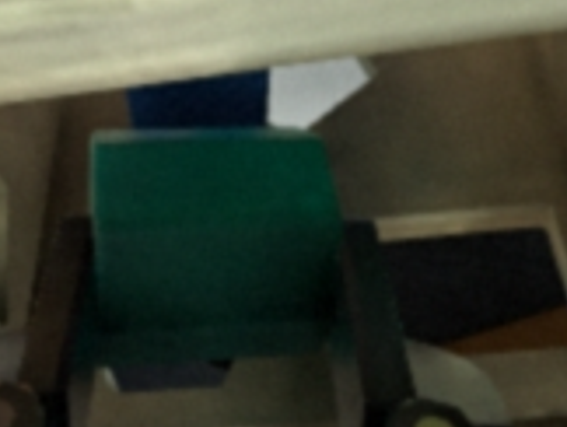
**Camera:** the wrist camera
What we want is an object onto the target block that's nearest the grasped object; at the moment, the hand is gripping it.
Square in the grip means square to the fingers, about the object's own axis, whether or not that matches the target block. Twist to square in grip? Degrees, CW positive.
-7°
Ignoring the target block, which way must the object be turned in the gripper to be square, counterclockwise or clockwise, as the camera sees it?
It must be turned counterclockwise in the gripper.
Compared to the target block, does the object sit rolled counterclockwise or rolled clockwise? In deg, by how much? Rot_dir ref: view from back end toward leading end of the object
clockwise, 8°
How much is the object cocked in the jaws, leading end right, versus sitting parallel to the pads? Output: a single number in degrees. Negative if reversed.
-8
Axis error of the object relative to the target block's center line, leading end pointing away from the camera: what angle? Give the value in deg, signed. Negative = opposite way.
-1
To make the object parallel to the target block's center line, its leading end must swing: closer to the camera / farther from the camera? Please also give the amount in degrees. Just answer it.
farther, 1°
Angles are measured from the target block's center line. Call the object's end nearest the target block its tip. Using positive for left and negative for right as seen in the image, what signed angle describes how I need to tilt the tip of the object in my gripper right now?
-7°
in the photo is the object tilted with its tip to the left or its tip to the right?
left
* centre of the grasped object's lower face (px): x=193, y=151
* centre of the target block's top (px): x=197, y=104
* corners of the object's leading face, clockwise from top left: x=90, y=125, x=302, y=121, x=284, y=174, x=89, y=180
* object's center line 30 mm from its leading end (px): x=210, y=299
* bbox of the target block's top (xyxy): [118, 56, 272, 146]
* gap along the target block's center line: 11.2 mm
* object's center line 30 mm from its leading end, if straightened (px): x=189, y=299
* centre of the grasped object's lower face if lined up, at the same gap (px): x=196, y=150
